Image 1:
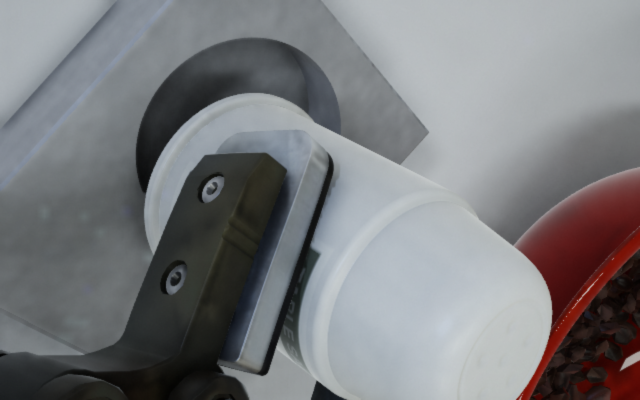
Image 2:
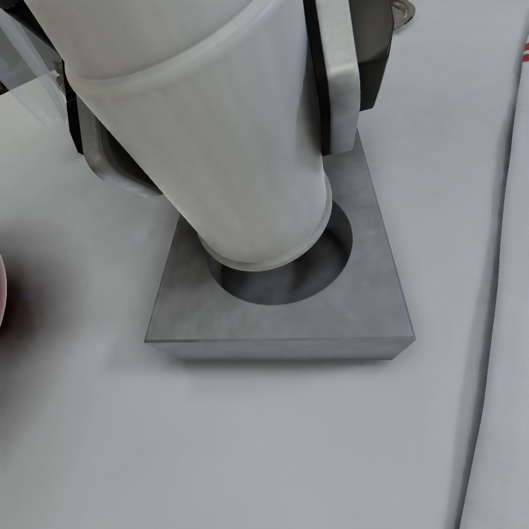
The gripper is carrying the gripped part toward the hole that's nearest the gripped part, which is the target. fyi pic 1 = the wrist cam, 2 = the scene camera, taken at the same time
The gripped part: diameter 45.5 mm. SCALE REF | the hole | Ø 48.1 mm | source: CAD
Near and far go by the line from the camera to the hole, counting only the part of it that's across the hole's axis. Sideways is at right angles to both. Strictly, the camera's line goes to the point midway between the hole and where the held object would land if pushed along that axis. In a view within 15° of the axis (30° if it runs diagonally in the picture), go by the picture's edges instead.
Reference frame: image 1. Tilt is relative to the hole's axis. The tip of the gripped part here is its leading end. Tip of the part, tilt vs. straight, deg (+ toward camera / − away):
5°
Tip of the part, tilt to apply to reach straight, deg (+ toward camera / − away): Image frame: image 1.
-5°
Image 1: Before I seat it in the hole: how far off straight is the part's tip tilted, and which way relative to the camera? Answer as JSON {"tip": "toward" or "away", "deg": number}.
{"tip": "toward", "deg": 5}
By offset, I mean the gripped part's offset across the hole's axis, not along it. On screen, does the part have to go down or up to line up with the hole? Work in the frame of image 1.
Up
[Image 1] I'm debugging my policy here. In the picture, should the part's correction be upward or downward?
Upward
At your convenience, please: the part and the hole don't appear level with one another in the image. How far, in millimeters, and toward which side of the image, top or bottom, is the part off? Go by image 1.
Toward the bottom, 8.1 mm
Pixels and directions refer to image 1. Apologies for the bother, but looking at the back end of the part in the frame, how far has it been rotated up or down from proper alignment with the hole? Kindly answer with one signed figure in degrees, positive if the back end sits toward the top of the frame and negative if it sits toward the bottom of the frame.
+9°
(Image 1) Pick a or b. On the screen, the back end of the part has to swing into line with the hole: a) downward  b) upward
a
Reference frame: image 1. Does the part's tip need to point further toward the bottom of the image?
No
